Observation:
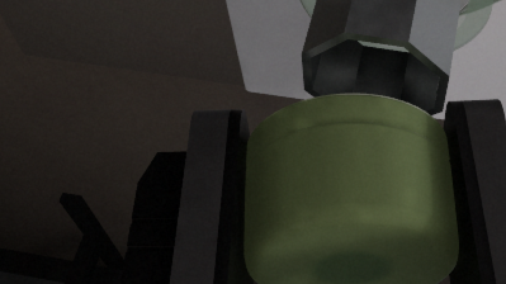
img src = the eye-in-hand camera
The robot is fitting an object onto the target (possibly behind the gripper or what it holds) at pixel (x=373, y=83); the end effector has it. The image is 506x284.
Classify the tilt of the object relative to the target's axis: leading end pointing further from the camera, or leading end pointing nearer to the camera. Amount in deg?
further, 4 degrees
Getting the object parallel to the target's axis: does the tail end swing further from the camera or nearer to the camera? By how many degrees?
further, 4 degrees
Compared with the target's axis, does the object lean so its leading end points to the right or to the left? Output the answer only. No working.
left
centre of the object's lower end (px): [346, 155]
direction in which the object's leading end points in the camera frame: [-0.03, -0.84, 0.55]
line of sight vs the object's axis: 57 degrees
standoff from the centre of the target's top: 13.4 mm
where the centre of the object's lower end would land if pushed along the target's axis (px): [363, 81]
